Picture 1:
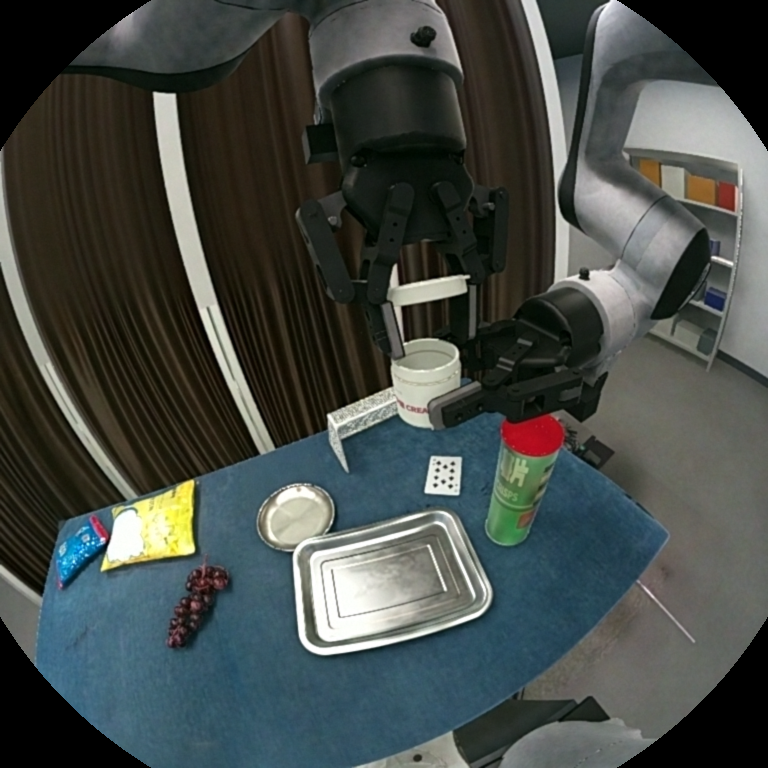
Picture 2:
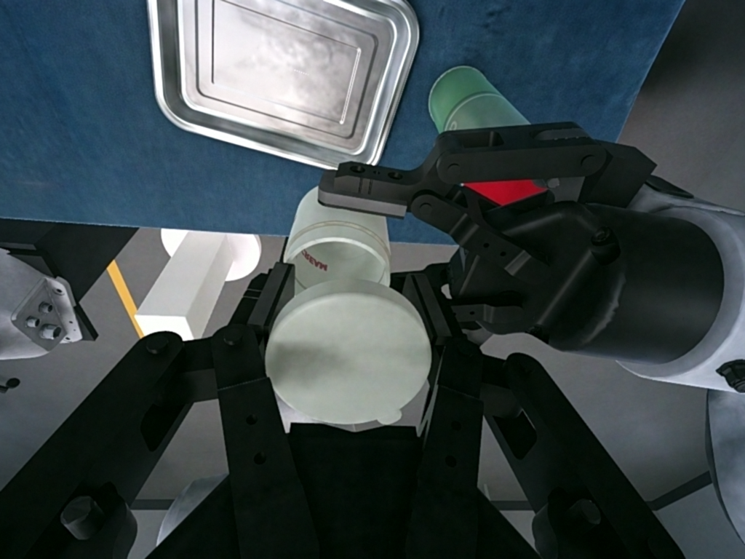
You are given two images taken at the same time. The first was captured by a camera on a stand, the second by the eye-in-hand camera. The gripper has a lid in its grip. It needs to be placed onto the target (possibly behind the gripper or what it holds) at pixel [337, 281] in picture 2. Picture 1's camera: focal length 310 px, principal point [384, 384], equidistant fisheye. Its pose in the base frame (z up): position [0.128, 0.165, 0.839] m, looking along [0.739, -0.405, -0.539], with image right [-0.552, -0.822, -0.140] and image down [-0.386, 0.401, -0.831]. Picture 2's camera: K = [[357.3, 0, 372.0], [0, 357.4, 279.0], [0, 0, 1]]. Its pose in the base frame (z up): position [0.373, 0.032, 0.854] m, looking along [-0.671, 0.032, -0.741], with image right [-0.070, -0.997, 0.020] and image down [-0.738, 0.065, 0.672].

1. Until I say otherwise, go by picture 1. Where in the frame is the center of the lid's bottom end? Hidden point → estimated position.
[425, 298]

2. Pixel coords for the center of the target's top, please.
[424, 353]

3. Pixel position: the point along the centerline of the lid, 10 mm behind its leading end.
[422, 282]

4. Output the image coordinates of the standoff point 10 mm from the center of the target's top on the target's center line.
[423, 339]

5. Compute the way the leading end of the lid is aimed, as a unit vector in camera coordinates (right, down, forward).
[0.22, 0.93, 0.31]

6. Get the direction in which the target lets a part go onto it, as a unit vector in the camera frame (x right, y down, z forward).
[0.14, 0.83, 0.54]

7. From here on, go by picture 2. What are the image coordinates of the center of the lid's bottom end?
[349, 346]

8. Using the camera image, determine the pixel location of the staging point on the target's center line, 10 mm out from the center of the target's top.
[335, 298]

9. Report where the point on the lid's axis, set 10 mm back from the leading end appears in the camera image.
[349, 366]

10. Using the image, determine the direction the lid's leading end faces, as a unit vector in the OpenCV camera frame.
[-0.07, -0.46, 0.89]

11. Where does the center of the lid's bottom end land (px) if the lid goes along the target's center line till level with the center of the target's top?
[351, 276]

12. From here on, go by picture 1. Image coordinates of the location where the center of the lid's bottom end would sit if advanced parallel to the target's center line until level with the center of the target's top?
[430, 348]

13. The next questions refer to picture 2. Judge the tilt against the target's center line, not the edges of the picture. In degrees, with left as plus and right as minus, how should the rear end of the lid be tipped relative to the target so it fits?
+1.5°

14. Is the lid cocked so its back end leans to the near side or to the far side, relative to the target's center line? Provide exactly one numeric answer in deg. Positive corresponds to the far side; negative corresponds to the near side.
-15.0

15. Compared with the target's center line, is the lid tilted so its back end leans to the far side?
no

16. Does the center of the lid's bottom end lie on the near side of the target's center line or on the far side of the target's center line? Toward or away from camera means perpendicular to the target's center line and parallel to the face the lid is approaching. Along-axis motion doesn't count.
near side

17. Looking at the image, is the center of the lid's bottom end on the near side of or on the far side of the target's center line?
near side

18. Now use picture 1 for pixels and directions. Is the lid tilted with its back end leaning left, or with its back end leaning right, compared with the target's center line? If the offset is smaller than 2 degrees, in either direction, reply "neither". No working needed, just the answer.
left

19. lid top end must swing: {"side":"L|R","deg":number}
{"side":"R","deg":5.9}

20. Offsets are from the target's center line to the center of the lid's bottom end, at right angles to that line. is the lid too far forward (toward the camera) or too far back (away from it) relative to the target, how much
too far back, 5.7 mm

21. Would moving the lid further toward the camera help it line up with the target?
Yes
